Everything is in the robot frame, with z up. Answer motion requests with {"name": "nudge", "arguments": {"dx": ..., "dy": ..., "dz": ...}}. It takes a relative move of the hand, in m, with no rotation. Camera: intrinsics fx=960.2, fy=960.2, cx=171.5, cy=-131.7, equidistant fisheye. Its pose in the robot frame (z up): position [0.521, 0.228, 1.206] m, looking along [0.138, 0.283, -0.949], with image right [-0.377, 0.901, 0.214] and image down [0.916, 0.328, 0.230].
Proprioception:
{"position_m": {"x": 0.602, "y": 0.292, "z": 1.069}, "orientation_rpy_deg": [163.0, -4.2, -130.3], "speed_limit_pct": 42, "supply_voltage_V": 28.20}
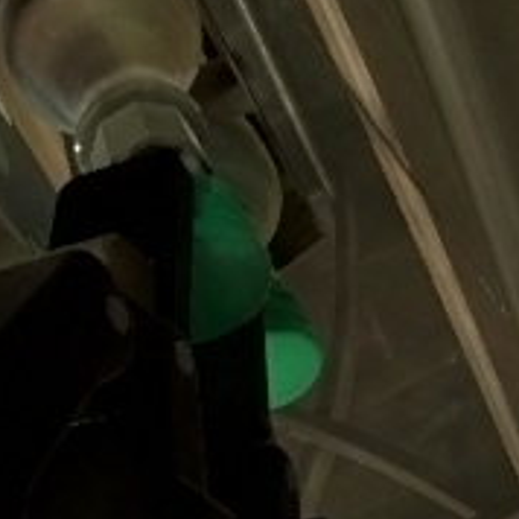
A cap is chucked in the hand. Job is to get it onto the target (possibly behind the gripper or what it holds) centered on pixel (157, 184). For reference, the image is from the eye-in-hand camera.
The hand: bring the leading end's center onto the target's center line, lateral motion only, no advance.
{"name": "nudge", "arguments": {"dx": -0.004, "dy": -0.003, "dz": 0.000}}

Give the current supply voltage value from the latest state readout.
28.20 V
